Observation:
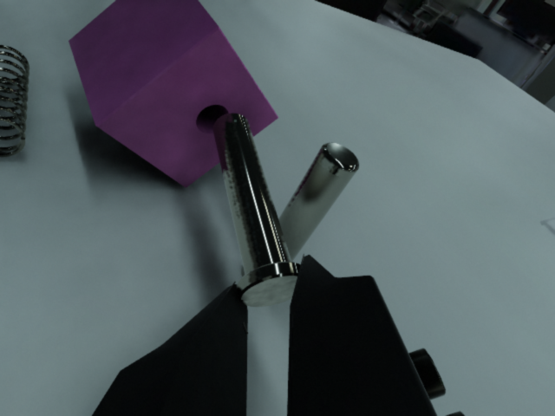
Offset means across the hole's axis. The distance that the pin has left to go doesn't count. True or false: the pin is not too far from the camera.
True

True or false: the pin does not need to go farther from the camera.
False

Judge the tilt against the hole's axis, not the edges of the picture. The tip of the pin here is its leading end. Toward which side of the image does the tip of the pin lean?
Right

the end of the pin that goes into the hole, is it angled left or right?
right

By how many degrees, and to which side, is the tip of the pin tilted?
12.0° to the right

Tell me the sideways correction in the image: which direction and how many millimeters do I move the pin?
Left, 4.1 mm

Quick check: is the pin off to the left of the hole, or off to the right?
It's off to the right.

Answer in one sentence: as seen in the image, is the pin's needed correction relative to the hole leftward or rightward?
Its needed correction is leftward.
